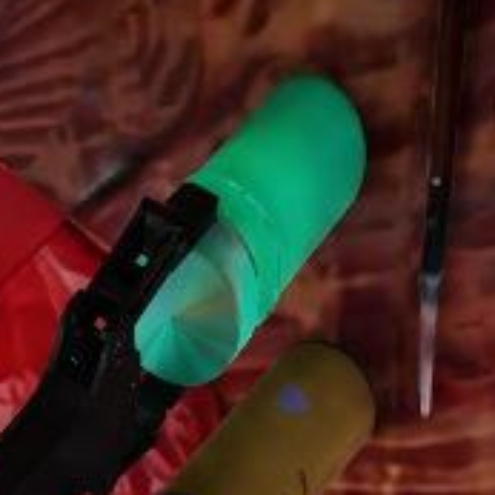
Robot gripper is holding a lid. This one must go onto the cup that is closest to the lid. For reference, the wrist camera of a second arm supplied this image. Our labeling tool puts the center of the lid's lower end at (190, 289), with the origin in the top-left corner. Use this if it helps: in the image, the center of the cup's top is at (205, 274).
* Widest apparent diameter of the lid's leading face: 162 px
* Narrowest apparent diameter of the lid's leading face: 124 px
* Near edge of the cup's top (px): (244, 228)
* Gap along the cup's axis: 9.1 mm
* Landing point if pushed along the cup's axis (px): (204, 273)
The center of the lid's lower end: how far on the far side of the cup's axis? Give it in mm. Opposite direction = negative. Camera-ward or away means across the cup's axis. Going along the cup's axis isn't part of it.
0.3
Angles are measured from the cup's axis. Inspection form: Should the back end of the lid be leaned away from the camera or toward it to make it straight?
The back end should be leaned 3° away from the camera.
